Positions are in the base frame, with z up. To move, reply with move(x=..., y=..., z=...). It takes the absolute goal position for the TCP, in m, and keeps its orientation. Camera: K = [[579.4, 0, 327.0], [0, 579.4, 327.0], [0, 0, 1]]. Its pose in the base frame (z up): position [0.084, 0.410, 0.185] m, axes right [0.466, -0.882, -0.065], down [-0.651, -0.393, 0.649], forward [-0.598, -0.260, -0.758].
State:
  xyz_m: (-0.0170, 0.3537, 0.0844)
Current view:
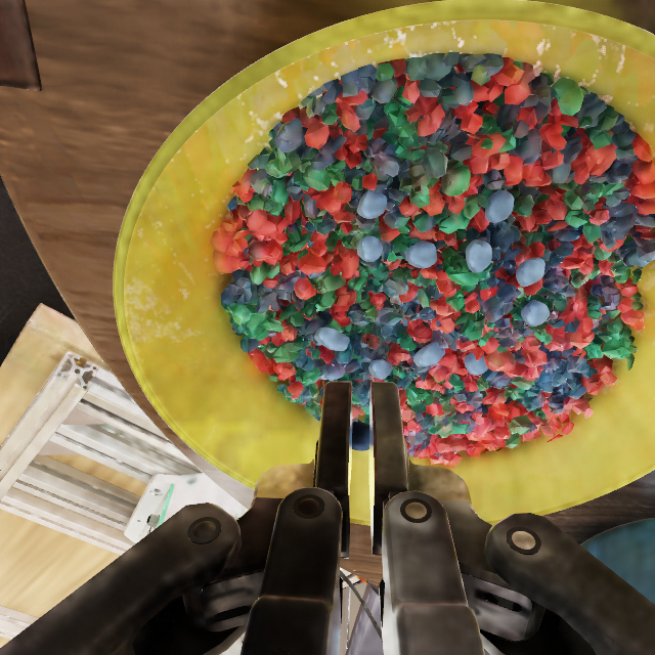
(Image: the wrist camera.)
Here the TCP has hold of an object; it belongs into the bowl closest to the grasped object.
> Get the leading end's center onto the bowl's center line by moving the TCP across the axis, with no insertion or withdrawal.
move(x=0.0007, y=0.3410, z=0.0844)
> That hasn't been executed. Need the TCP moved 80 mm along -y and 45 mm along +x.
move(x=0.0280, y=0.2737, z=0.0844)
